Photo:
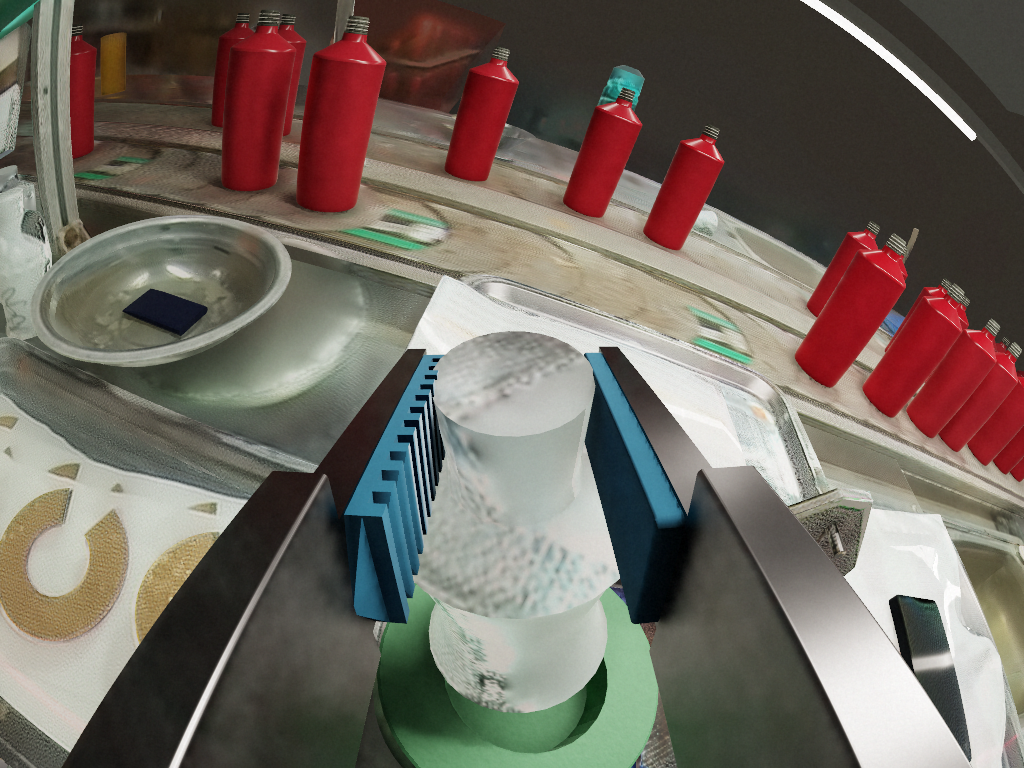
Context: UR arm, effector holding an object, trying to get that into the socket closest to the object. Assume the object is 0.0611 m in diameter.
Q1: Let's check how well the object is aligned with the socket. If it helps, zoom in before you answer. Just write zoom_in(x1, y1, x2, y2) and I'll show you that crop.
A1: zoom_in(180, 178, 770, 768)
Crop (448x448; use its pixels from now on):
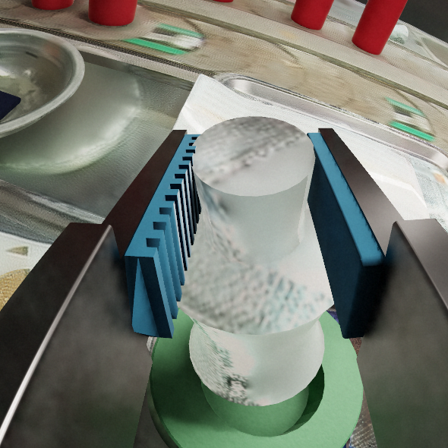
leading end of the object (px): x=256, y=341
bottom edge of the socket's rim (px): x=266, y=437
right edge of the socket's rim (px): x=324, y=376
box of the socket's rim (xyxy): [200, 318, 324, 437]
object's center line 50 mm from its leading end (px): x=255, y=290
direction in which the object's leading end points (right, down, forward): [0.02, 0.77, 0.64]
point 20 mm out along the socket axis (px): x=279, y=364
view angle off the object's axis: 20°
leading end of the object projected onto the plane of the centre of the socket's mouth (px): x=243, y=356
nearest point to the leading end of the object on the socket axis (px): x=281, y=362
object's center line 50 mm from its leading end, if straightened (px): x=300, y=292

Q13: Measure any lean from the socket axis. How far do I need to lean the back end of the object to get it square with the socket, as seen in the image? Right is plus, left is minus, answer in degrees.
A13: 18°

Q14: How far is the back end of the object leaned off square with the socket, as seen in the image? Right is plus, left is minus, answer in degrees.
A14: -18°

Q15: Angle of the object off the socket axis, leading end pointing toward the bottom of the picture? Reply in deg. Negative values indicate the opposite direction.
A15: 0

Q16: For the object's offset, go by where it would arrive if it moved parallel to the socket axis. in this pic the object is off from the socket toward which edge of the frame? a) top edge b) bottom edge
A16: a

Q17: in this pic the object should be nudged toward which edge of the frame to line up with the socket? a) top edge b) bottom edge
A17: b
